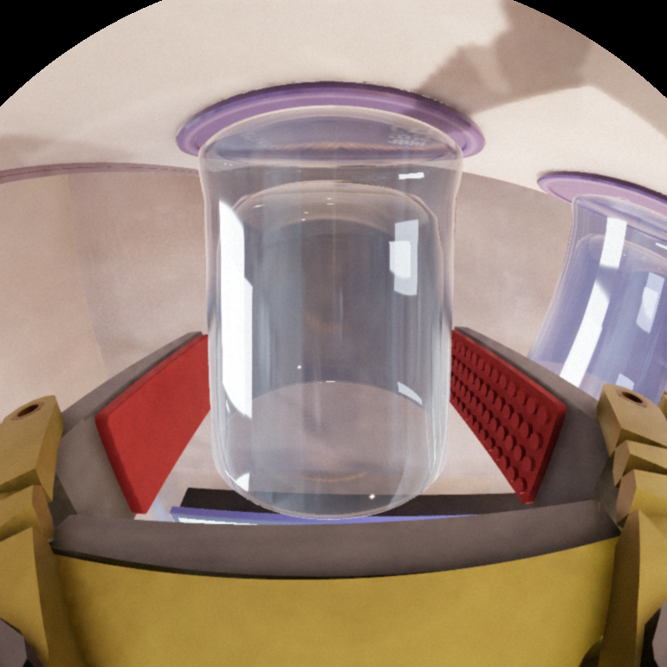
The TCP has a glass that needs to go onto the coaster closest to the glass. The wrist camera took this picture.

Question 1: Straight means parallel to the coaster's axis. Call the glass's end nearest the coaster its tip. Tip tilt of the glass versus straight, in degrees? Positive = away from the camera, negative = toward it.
+4°
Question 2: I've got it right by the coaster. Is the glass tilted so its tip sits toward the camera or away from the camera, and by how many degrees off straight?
Tip away from the camera, 4°
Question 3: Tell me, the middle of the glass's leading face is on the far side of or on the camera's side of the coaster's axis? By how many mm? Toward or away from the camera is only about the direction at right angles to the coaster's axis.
Camera's side, 20.3 mm
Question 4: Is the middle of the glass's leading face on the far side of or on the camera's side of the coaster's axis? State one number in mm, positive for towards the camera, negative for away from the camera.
20.3
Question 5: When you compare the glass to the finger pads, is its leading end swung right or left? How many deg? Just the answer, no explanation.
Right, 1°
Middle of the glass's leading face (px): (331, 146)
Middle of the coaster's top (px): (330, 137)
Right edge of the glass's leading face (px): (454, 158)
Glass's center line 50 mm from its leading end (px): (329, 328)
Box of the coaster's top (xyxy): [175, 89, 486, 159]
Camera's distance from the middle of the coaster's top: 11.3 cm
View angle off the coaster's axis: 76°
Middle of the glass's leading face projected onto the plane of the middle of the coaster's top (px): (331, 120)
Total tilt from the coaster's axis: 4°
